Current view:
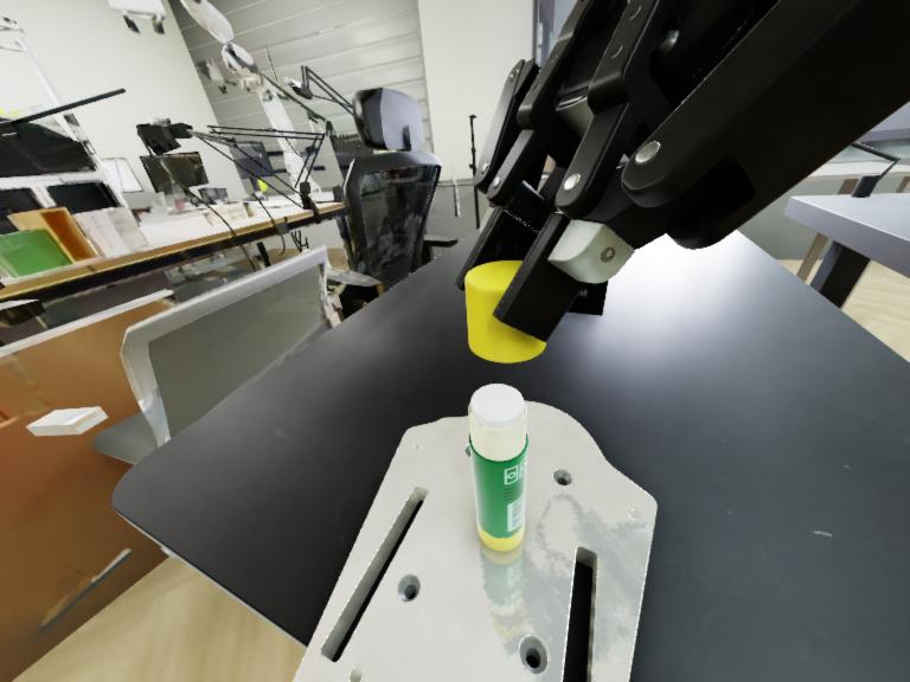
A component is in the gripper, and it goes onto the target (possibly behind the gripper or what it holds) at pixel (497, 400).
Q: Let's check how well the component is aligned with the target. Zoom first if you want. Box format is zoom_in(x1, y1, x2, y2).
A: zoom_in(320, 220, 590, 490)
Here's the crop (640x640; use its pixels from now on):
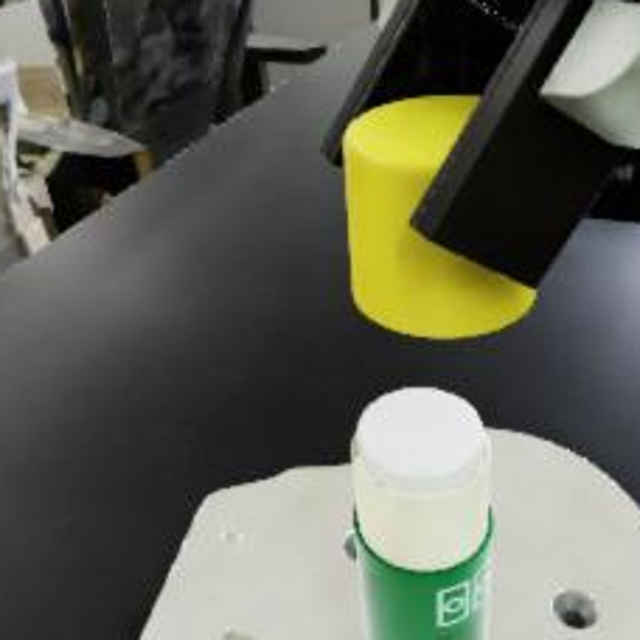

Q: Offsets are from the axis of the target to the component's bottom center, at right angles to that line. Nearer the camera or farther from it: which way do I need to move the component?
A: Nearer the camera.

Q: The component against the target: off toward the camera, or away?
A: away
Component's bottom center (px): (442, 287)
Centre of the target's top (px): (419, 426)
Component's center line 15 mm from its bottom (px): (442, 208)
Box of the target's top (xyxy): [356, 385, 483, 473]
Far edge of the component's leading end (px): (440, 244)
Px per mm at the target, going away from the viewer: 3.5
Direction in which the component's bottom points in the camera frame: [0.08, 0.85, 0.52]
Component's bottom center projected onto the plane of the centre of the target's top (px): (443, 419)
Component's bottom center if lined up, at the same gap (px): (416, 293)
